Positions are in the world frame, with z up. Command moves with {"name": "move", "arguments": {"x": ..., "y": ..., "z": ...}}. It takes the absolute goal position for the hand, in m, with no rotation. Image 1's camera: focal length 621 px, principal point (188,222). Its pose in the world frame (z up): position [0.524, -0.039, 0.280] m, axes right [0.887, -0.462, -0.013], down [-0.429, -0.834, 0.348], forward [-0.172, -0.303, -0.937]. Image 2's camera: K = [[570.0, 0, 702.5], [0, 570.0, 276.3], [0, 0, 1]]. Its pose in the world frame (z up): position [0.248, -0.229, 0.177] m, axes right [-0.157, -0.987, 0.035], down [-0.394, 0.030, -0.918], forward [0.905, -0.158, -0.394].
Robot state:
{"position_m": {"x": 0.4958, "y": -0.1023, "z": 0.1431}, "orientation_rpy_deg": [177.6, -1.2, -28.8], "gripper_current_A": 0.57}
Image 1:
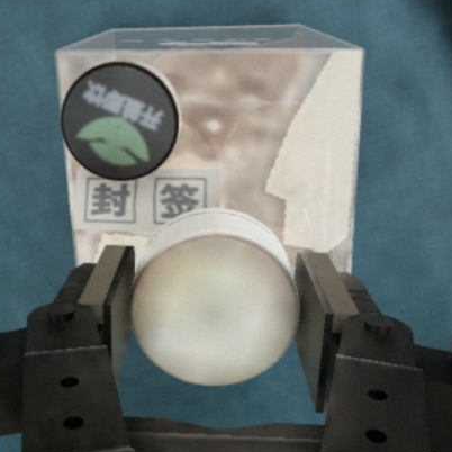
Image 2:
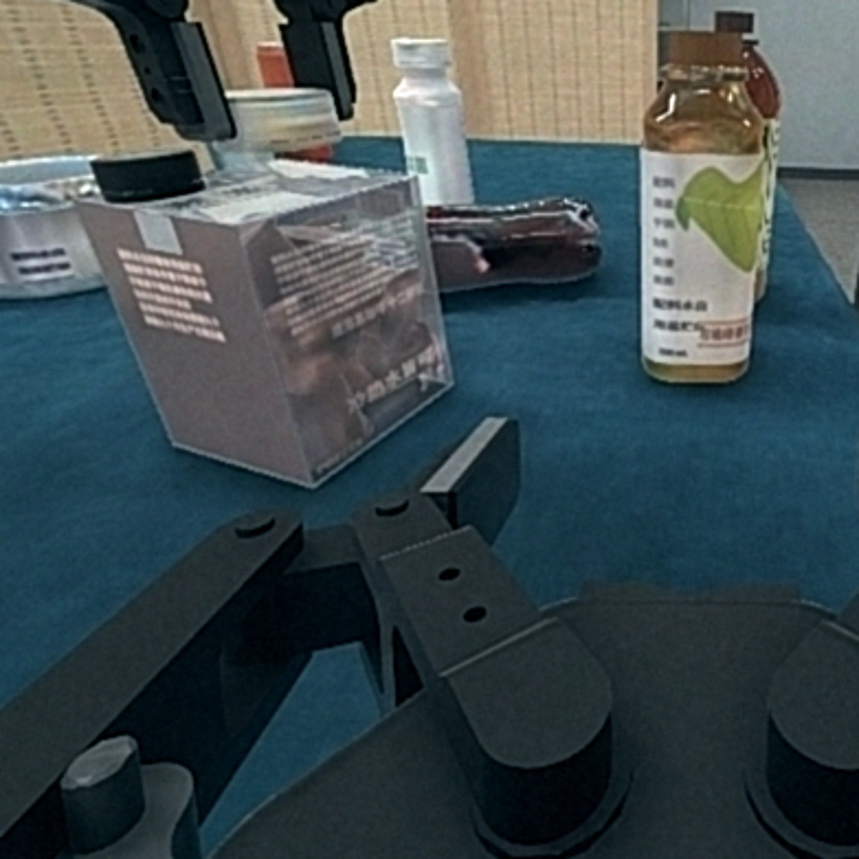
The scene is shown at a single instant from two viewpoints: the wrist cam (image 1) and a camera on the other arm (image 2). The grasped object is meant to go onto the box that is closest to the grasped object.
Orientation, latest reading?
[177.6, -1.2, -28.8]

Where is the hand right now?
{"x": 0.4958, "y": -0.1023, "z": 0.1431}

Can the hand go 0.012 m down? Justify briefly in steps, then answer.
Now at {"x": 0.4958, "y": -0.1023, "z": 0.1431}
Move by {"x": 0.0000, "y": 0.0000, "z": -0.0120}
x: 0.4958 + 0.0000 = 0.4958
y: -0.1023 + 0.0000 = -0.1023
z: 0.1431 - 0.0120 = 0.1311
Answer: {"name": "move", "arguments": {"x": 0.4958, "y": -0.1023, "z": 0.1311}}
